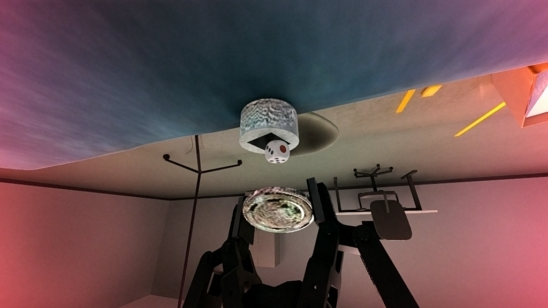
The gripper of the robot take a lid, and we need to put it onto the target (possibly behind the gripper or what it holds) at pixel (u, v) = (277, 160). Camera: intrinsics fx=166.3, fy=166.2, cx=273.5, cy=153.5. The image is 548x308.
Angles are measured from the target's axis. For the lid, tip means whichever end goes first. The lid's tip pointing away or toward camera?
away
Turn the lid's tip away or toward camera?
toward
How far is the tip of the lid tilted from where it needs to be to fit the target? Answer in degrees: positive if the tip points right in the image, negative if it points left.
+2°
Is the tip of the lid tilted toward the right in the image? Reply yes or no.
yes
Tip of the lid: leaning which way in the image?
Right
